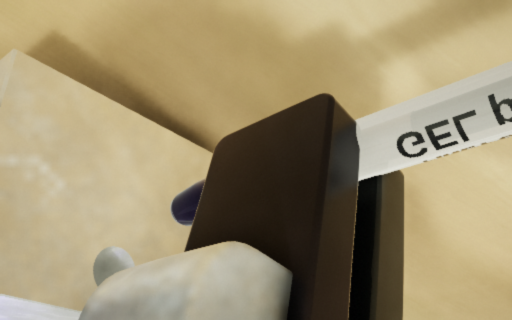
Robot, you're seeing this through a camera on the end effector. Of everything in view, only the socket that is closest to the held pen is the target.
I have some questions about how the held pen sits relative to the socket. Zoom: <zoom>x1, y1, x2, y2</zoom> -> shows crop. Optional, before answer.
<zoom>10, 90, 240, 320</zoom>
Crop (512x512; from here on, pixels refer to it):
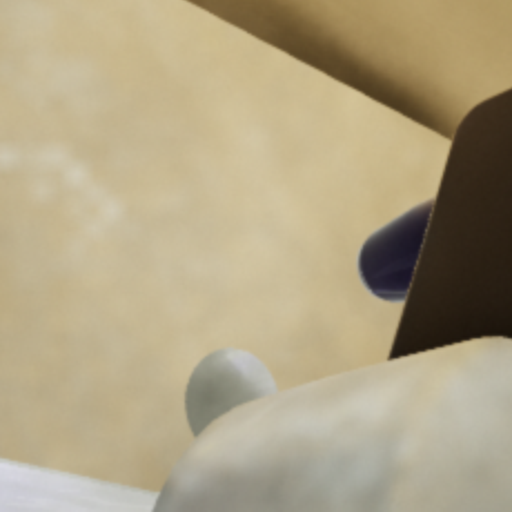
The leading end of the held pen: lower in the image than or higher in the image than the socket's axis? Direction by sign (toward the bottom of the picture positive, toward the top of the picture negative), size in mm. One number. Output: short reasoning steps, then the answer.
Leading end at x=375, y=270, socket at x=234, y=403
Gap along the axis ≈ 27.3 mm
Pushed straight in, it lands at x=181, y=338
Its miss has a component of 78.2 px toward the top of the picture
Scale that way ≈ 10.67 px/mm
Offset = 78.2 / 10.67 = 7.3 mm
Answer: -7.3
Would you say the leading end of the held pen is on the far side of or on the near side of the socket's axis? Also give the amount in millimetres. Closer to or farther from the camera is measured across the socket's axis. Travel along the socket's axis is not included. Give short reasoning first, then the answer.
Leading end at x=375, y=270, socket at x=234, y=403
Gap along the axis ≈ 27.3 mm
Pushed straight in, it lands at x=181, y=338
Its miss has a component of 32.7 px to the near side
Scale that way ≈ 9.09 px/mm
Offset = 32.7 / 9.09 = 3.6 mm
Answer: Near side, 3.6 mm
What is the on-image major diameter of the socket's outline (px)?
113 px
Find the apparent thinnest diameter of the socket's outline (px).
94 px
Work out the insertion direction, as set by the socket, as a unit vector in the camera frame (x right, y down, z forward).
[-0.75, 0.29, 0.60]
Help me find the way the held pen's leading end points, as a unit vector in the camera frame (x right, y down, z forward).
[-0.76, 0.28, 0.59]
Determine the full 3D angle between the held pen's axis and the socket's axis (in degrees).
1 degree
